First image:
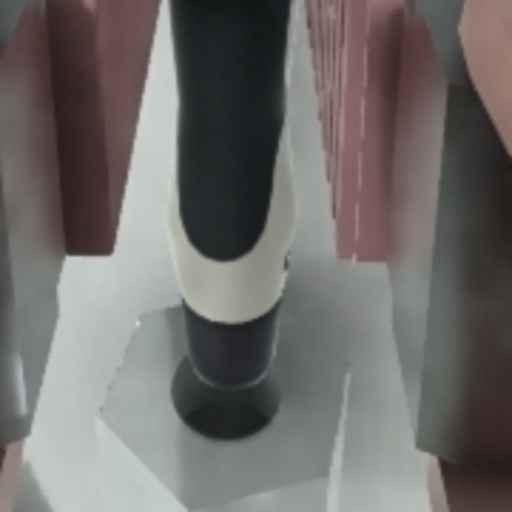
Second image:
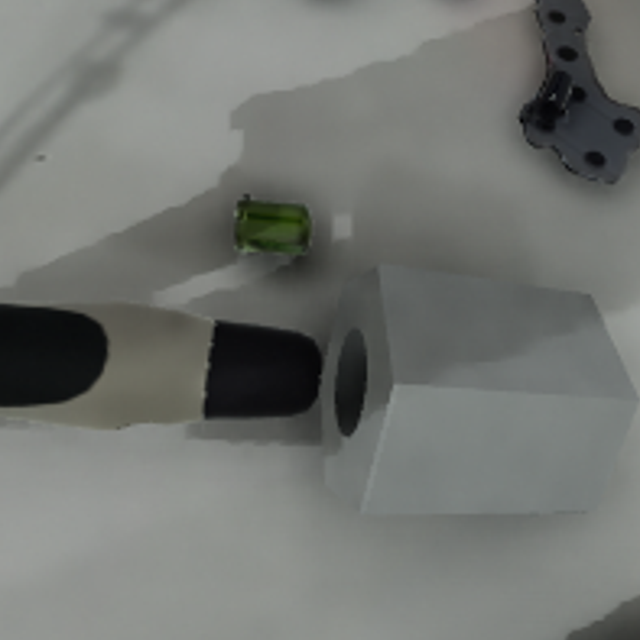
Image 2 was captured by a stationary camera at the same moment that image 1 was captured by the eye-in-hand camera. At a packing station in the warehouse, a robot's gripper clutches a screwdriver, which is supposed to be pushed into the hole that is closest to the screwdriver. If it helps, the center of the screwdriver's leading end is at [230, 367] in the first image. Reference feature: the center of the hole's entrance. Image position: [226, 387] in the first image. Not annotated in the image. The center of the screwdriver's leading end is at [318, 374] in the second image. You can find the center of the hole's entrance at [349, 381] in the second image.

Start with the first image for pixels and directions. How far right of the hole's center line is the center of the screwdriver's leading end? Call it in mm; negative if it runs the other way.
+0.5

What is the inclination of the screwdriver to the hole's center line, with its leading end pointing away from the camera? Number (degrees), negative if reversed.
-4

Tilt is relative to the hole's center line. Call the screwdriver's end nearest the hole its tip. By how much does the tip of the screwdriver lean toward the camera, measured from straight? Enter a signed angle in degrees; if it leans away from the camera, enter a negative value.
4°
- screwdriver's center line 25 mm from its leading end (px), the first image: [231, 221]
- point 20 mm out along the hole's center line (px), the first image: [227, 283]
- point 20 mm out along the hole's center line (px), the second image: [206, 371]
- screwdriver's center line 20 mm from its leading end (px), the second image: [169, 366]
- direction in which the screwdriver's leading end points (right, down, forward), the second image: [0.95, 0.12, 0.27]
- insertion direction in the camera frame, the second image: [0.93, 0.14, 0.33]
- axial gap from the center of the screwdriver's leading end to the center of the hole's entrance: 4.8 mm
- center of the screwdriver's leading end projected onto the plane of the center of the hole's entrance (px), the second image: [350, 377]
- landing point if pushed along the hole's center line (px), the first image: [230, 390]
